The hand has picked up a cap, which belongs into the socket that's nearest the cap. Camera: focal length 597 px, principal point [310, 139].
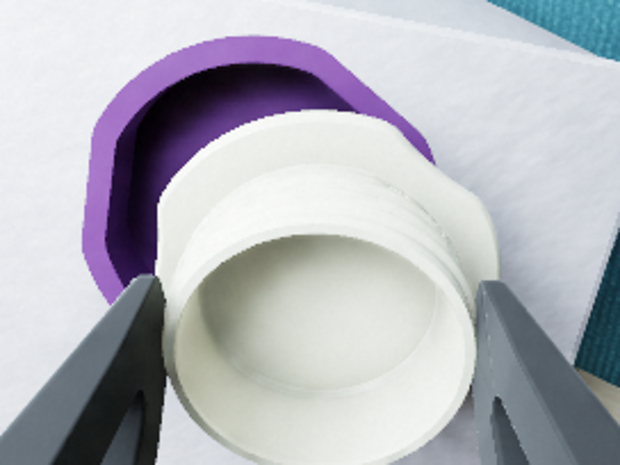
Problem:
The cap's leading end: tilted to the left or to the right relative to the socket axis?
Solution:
Left

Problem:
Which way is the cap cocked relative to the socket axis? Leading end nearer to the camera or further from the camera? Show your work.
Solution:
If it were straight, the cap would be seen about 27° from end-on
It's seen about 33° from end-on
Its tail end leans 33 - 27 = 6° further from the camera, so its leading end points nearer to the camera
Answer: Nearer
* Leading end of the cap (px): [320, 274]
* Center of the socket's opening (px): [257, 222]
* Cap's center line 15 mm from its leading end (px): [319, 328]
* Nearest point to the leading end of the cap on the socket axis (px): [246, 254]
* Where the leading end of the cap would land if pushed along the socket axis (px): [322, 239]
